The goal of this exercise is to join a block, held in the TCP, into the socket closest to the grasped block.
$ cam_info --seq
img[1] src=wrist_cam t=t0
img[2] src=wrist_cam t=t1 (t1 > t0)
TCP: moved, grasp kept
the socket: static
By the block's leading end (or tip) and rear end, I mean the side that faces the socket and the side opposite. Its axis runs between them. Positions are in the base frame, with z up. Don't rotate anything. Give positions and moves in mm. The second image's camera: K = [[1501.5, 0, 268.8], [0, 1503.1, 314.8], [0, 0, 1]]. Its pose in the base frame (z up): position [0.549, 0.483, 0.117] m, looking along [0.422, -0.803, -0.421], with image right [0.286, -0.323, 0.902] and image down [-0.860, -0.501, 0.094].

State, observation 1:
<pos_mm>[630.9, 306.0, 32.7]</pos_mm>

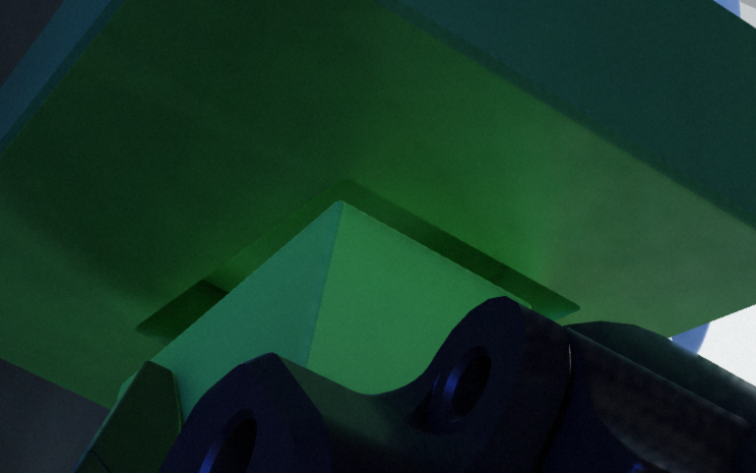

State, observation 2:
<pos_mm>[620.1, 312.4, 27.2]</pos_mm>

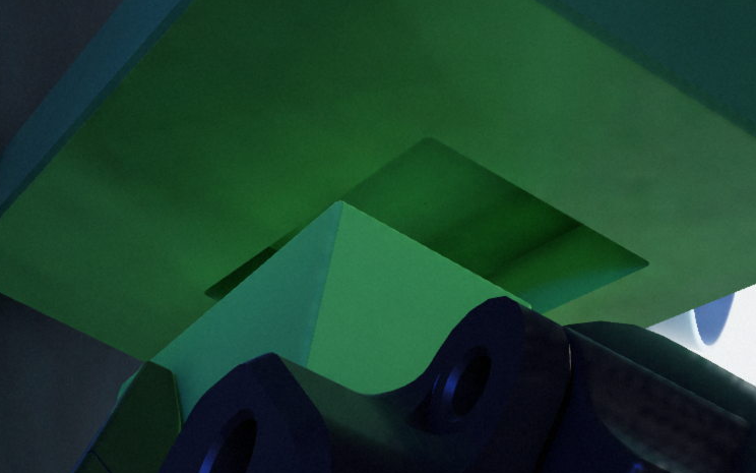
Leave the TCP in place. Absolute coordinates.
[620.1, 312.4, 27.2]
